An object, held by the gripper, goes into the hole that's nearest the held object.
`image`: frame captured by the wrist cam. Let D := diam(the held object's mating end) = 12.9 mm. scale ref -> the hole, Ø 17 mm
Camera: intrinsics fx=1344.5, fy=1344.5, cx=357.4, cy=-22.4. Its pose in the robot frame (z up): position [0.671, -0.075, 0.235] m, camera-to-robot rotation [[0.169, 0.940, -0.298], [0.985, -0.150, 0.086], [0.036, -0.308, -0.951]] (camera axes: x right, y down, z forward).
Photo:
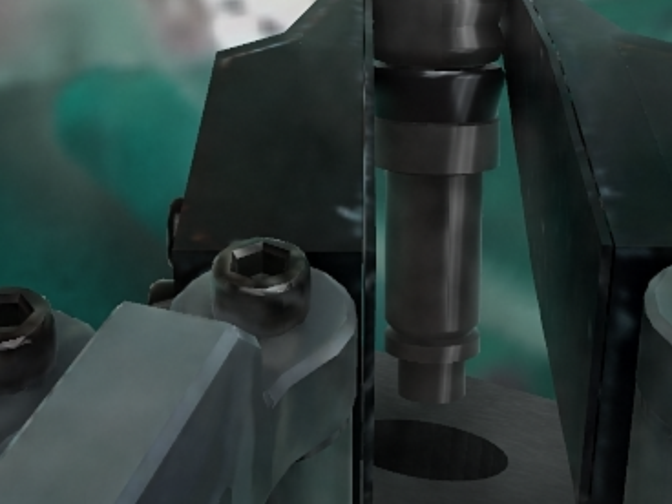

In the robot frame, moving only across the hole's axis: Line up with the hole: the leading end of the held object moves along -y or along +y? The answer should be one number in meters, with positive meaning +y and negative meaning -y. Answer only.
0.000
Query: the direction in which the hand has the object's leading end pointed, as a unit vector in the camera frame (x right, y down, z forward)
[-0.01, 1.00, 0.03]
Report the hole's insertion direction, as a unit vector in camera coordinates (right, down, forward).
[-0.12, 0.99, 0.00]
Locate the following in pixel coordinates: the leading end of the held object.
(431, 392)
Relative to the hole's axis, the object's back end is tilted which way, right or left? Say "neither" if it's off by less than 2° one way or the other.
left
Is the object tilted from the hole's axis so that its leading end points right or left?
right
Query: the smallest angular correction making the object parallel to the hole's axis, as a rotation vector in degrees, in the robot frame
[-2, -1, -6]
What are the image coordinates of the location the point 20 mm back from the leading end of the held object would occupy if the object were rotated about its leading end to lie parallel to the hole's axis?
(456, 193)
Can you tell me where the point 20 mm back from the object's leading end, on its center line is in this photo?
(433, 193)
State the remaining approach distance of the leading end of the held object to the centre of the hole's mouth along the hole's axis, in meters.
0.006 m
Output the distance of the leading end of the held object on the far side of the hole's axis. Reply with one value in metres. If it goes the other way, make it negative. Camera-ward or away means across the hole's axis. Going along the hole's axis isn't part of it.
-0.002
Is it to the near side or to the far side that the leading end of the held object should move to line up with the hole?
far side
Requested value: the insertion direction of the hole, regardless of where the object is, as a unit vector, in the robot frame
[0.91, -0.27, -0.31]
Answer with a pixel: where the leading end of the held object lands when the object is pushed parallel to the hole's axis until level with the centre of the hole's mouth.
(423, 454)
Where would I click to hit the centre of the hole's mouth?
(424, 448)
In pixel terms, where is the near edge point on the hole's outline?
(420, 478)
